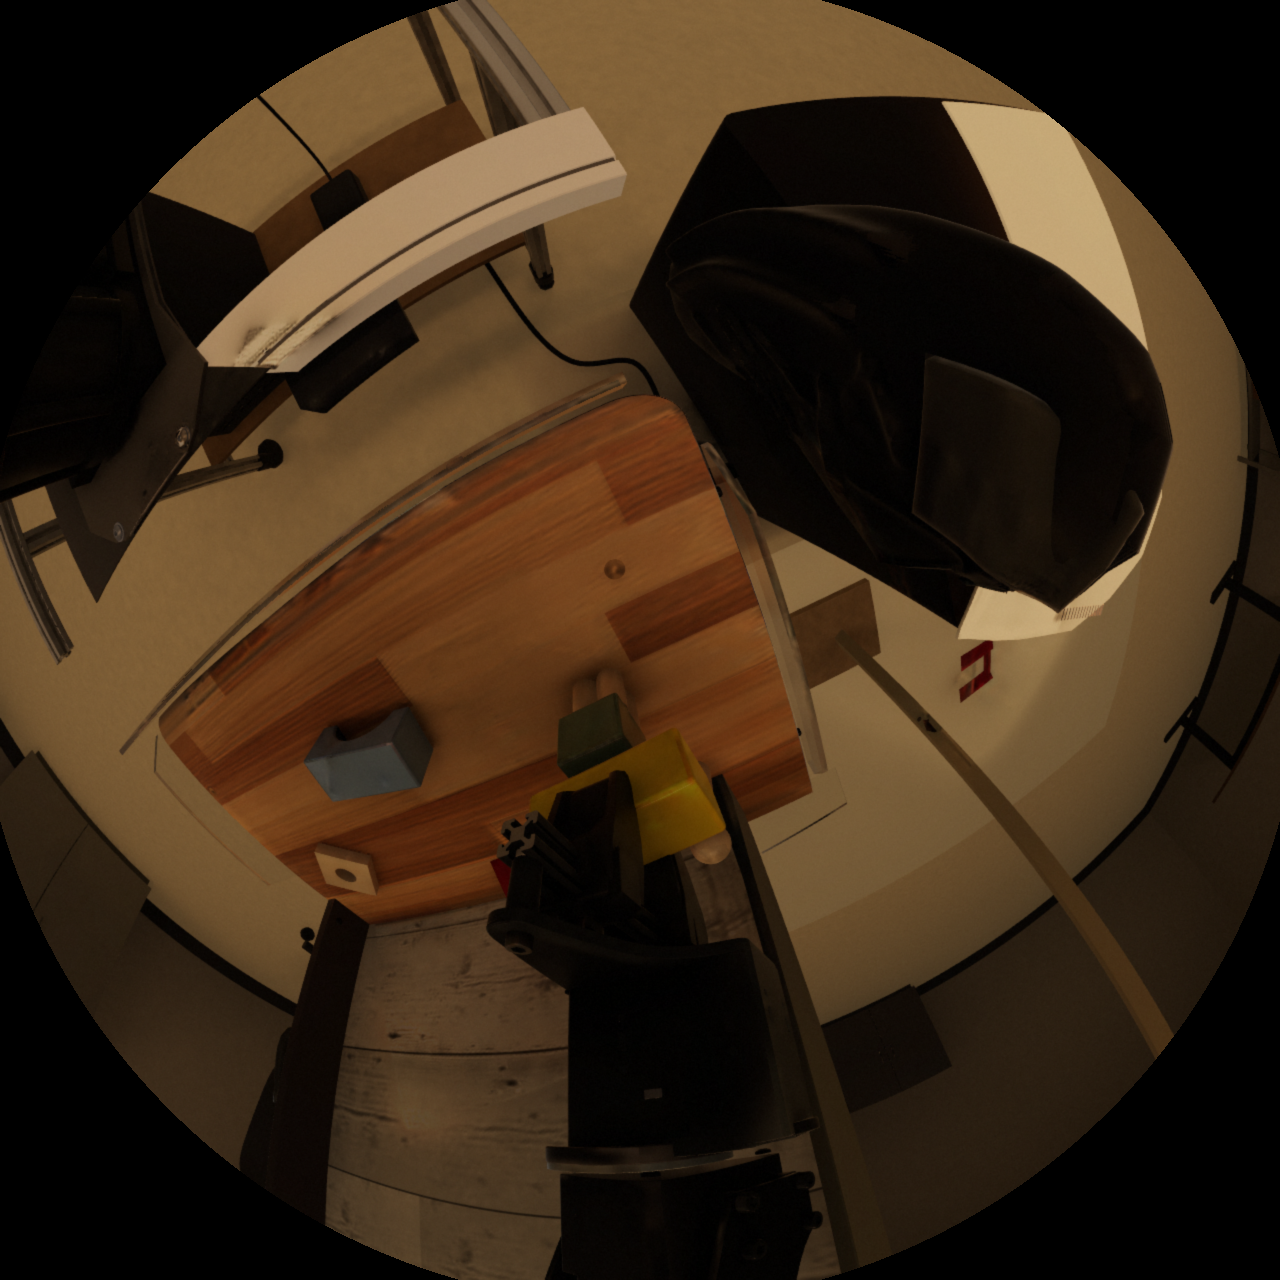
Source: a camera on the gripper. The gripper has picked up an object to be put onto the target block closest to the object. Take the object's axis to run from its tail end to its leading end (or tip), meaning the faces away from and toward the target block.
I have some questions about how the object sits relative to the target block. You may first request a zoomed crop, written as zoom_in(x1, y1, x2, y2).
zoom_in(440, 650, 750, 960)
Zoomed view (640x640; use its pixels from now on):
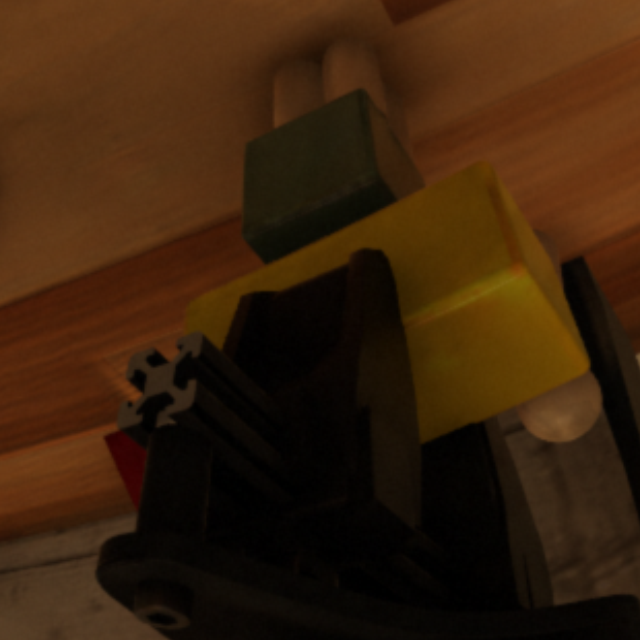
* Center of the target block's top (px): (345, 257)
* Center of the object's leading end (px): (368, 283)
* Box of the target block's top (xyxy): [237, 173, 448, 329]
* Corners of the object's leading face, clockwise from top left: (182, 299), (485, 152), (551, 259), (270, 388)
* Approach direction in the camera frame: [-0.13, -0.45, 0.88]
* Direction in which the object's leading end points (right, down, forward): [-0.13, -0.41, 0.90]
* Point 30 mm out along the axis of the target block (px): (359, 382)
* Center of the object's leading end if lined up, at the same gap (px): (348, 286)
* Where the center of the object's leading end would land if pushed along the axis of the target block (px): (364, 254)
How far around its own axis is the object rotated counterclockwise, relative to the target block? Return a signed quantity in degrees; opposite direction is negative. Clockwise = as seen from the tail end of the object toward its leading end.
1.5
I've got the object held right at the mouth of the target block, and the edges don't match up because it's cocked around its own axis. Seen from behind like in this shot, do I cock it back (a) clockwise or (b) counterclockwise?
a
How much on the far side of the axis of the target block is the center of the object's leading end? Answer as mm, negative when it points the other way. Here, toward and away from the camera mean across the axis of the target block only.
-0.2
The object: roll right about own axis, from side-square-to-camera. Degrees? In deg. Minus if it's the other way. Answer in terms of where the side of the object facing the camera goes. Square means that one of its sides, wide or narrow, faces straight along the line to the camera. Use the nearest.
-23.3
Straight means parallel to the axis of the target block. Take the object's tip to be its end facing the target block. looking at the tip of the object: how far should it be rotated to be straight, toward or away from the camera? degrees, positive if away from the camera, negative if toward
-2.7°
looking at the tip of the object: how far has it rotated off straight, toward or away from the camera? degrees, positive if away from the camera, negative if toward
+2.7°
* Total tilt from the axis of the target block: 2.8 degrees
